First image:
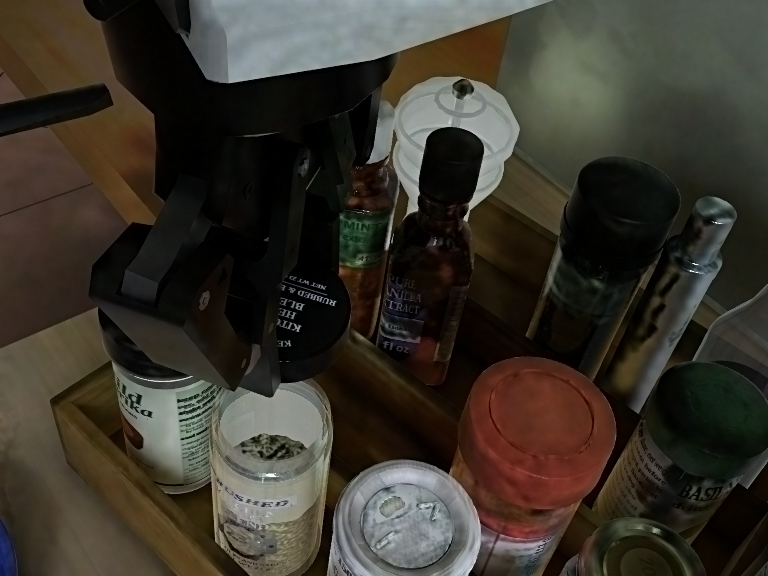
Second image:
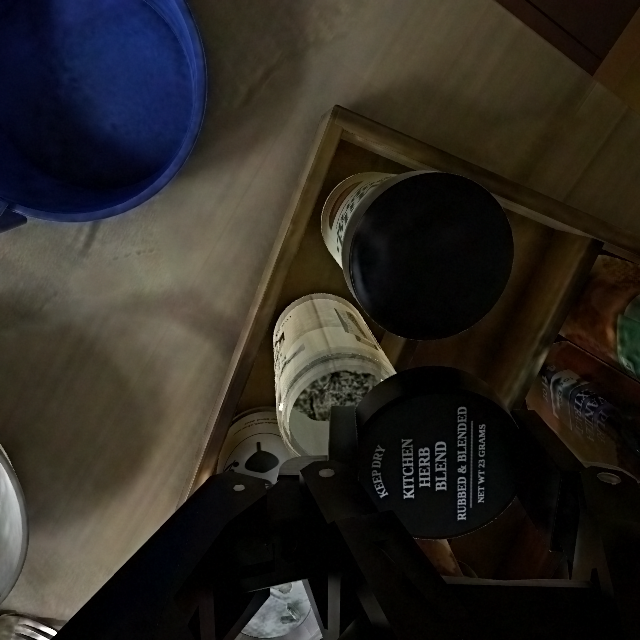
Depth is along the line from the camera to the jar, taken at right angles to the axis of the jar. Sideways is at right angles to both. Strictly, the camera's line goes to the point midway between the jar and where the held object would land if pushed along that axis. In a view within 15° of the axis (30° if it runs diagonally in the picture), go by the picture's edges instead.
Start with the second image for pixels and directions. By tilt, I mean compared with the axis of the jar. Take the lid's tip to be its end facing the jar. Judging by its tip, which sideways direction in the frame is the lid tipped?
Right
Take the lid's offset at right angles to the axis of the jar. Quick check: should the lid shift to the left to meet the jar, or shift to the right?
It should shift to the left.
